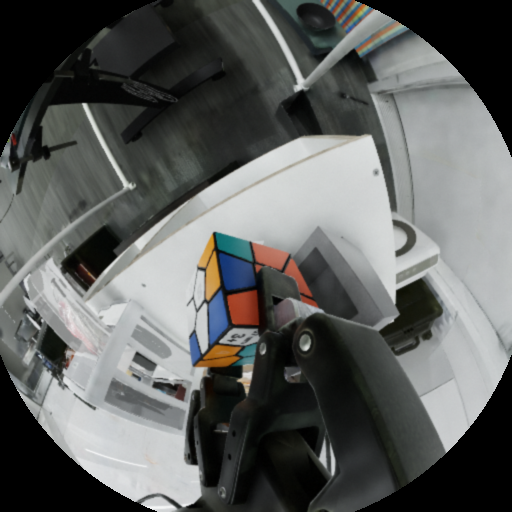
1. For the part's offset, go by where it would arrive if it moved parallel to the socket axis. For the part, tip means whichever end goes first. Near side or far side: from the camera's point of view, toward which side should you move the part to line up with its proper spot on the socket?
Near side
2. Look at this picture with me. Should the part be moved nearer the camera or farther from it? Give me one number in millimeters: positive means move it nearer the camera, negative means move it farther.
+3 mm
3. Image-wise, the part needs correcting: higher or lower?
Higher
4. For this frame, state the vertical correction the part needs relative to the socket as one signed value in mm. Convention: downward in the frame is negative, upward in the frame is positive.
+6 mm
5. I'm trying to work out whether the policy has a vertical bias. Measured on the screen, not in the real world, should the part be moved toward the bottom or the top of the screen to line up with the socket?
Top
